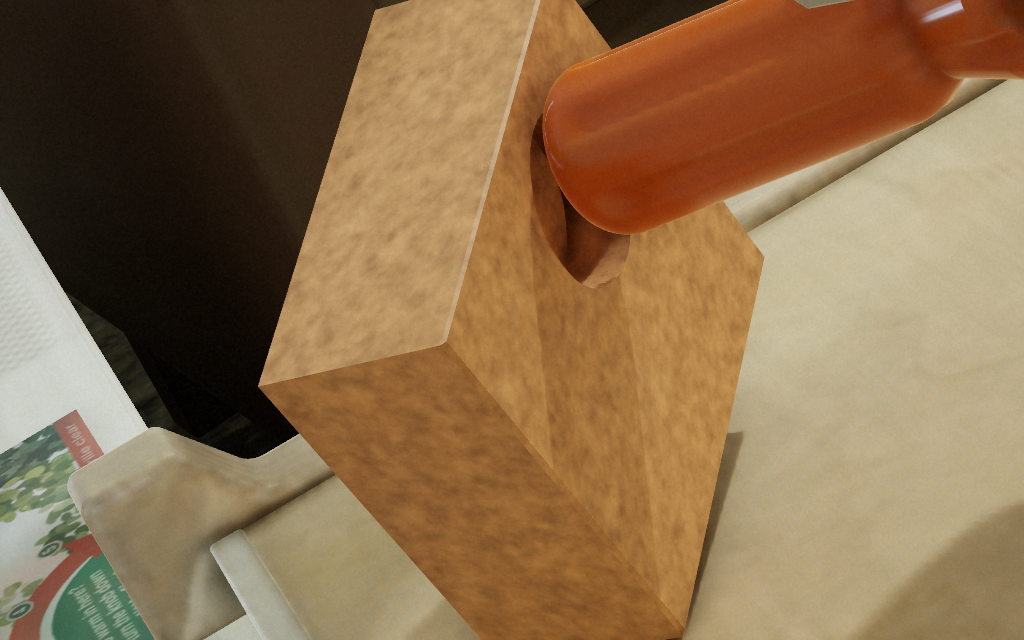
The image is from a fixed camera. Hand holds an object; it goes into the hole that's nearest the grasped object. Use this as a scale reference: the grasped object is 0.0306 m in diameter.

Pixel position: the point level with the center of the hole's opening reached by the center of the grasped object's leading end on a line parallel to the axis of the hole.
[565, 162]
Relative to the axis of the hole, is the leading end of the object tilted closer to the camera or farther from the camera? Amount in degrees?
Farther, 4 degrees
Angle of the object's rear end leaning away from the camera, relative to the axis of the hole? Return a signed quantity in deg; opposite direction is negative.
-4
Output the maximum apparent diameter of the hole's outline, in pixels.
191 px
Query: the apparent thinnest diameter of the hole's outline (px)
93 px
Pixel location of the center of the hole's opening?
[581, 194]
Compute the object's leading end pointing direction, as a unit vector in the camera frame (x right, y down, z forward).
[-0.77, 0.30, 0.56]
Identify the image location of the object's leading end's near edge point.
[544, 168]
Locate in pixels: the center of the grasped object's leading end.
[586, 157]
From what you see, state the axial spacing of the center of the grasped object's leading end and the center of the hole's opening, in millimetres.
4 mm
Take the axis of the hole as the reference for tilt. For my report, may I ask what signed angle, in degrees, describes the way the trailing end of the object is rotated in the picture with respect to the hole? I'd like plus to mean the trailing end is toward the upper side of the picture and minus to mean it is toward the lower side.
+7°
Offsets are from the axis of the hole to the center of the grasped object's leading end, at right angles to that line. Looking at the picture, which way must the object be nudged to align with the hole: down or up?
Down
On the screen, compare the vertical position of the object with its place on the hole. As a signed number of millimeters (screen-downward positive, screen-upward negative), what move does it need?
+6 mm
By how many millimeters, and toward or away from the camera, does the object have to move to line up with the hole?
2 mm away from the camera.
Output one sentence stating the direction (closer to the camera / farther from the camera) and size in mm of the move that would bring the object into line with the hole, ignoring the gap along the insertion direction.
Move it 2 mm farther from the camera.
